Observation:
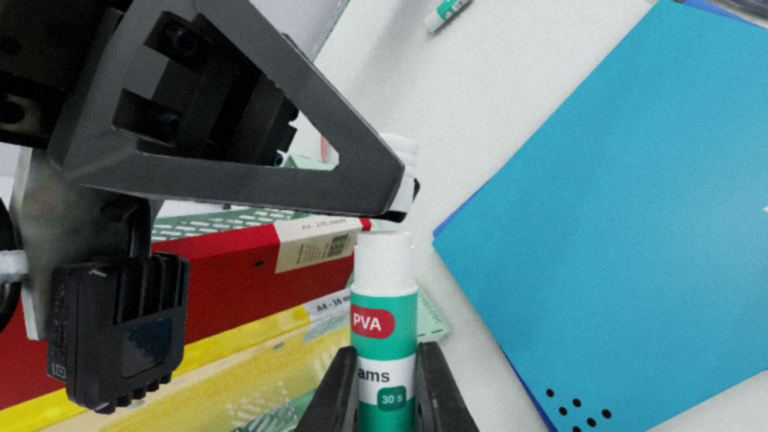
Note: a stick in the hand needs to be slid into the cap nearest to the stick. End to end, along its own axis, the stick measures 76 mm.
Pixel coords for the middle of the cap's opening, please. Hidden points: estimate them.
[377, 208]

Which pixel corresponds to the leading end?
[384, 232]

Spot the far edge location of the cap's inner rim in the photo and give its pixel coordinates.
[377, 209]

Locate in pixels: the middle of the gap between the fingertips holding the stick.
[384, 360]

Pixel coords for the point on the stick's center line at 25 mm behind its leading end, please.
[383, 318]

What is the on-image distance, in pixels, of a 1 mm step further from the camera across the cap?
0.1

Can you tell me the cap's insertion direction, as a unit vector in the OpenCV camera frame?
[0.12, -0.99, 0.00]

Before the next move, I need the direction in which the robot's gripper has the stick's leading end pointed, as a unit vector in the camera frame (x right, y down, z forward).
[0.01, -1.00, -0.01]

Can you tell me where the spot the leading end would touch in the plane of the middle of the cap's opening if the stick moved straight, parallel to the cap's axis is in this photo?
[387, 209]

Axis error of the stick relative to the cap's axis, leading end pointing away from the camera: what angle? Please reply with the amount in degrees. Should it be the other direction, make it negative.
0

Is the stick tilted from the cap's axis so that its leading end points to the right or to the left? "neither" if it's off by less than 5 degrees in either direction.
Left

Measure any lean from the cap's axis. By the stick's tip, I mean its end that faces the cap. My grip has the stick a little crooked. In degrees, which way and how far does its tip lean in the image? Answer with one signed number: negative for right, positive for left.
6°
